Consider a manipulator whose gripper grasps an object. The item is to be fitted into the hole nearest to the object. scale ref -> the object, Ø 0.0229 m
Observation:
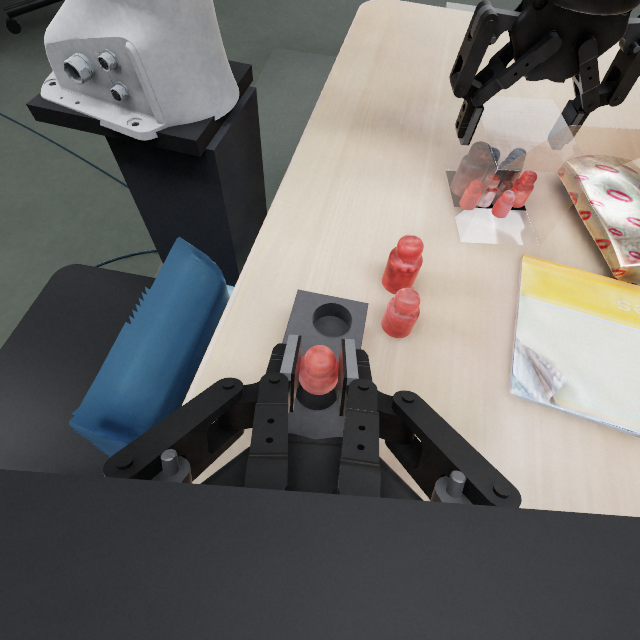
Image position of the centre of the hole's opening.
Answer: [316, 388]
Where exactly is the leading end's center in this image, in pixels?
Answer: [318, 375]
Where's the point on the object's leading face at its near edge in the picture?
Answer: [316, 395]
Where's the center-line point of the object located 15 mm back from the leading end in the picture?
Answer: [319, 366]
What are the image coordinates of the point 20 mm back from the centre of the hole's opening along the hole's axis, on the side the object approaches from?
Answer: [318, 376]
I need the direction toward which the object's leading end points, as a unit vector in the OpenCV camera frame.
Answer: [-0.03, 0.44, 0.90]
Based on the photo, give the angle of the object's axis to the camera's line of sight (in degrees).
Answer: 18
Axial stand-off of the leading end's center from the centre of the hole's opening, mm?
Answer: 27.4 mm
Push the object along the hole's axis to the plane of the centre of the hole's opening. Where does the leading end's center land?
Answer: [316, 392]
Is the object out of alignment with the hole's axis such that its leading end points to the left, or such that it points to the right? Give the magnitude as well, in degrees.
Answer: 0°
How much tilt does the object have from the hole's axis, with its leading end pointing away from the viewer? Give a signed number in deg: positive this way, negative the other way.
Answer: 5
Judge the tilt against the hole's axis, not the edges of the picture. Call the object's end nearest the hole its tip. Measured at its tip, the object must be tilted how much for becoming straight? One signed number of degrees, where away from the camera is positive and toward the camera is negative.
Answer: -5°
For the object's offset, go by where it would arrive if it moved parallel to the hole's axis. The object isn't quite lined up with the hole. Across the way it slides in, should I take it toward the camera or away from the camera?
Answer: away
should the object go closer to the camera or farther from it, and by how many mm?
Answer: farther from the camera, 3.0 mm
